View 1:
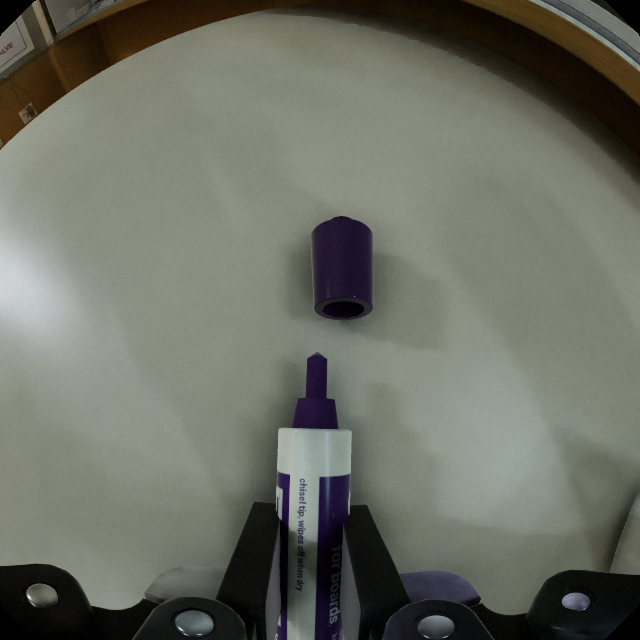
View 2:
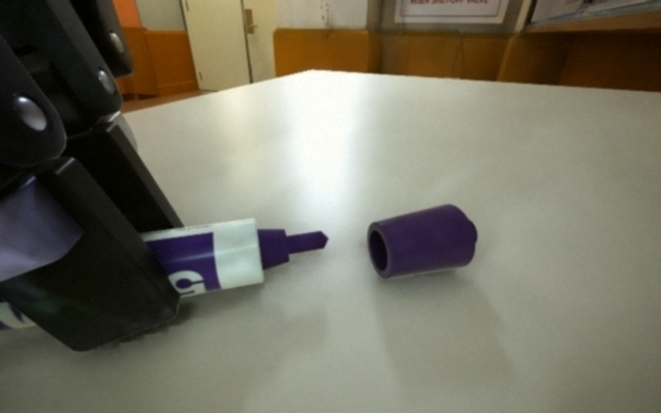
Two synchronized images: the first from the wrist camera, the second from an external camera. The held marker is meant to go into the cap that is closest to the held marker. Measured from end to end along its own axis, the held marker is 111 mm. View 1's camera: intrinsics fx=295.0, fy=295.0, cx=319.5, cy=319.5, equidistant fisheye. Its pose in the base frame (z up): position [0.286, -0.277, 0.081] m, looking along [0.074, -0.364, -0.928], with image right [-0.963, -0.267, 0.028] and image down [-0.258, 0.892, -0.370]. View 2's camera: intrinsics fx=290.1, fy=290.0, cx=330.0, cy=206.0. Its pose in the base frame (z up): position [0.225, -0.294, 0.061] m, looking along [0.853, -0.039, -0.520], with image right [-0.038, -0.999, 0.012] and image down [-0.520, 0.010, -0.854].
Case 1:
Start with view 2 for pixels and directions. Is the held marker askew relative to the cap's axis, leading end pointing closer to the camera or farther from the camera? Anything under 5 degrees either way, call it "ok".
ok

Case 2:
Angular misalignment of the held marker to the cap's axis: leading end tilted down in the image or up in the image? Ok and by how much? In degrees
down, 1 degree

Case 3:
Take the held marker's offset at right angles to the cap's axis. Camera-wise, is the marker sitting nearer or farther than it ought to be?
farther

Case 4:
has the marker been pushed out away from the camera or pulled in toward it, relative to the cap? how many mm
pushed out away from the camera, 4 mm

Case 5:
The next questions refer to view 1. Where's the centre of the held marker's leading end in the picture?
[317, 351]

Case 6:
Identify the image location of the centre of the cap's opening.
[343, 310]

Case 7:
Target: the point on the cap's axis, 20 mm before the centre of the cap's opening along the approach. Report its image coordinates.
[344, 384]

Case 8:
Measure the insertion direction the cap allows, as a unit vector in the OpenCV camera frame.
[0.01, -0.93, 0.36]

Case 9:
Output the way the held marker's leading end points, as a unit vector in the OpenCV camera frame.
[0.03, -0.92, 0.38]

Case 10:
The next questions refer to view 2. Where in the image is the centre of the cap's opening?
[378, 250]

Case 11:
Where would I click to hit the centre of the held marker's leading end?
[329, 238]

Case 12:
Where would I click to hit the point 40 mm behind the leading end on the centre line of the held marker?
[172, 263]

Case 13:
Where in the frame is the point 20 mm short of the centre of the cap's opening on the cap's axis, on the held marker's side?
[307, 265]

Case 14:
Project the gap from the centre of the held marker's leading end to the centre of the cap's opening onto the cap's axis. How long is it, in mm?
12 mm

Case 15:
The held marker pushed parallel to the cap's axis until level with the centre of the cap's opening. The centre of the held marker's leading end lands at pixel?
[368, 231]

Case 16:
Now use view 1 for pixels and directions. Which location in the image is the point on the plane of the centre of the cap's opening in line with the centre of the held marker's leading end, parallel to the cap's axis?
[318, 306]
